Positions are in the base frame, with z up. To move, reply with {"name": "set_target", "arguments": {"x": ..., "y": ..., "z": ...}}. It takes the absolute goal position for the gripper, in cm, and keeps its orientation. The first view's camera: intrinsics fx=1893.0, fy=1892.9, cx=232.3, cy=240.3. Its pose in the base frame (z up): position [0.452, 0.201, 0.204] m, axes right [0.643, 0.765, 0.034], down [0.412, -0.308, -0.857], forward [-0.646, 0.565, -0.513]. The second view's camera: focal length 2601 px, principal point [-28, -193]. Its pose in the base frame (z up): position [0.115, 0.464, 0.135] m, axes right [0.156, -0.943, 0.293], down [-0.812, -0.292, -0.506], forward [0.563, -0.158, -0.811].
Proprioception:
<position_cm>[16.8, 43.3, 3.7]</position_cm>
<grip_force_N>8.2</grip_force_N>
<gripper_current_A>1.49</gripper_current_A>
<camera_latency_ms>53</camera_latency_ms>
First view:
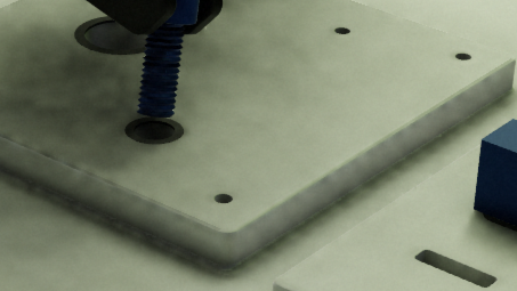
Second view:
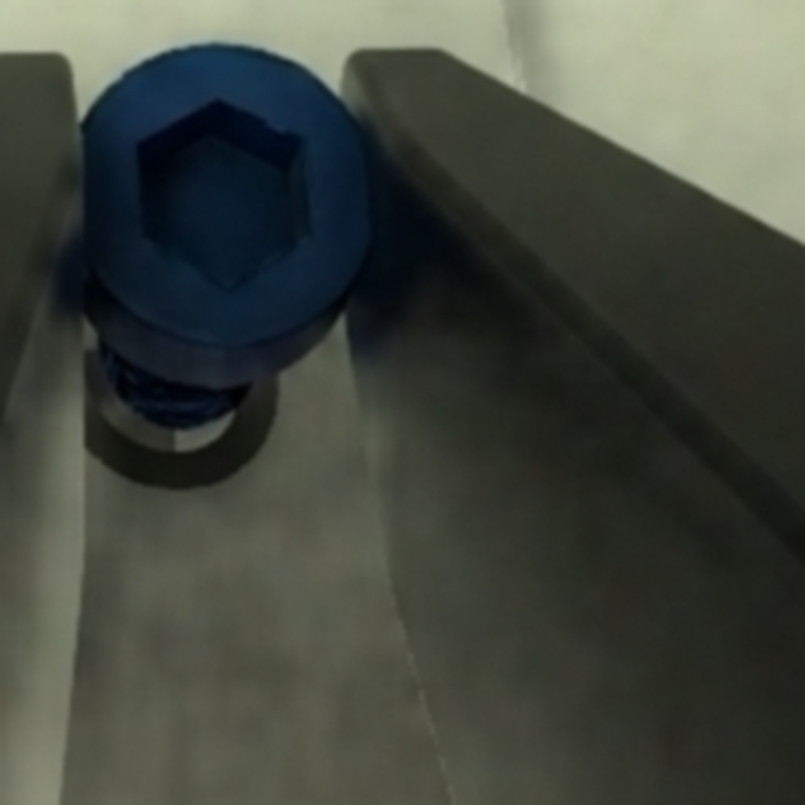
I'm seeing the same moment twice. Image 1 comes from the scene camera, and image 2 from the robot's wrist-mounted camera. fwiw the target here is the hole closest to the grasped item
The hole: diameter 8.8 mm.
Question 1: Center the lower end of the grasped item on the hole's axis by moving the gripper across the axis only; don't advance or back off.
{"name": "set_target", "arguments": {"x": 16.8, "y": 43.3, "z": 3.7}}
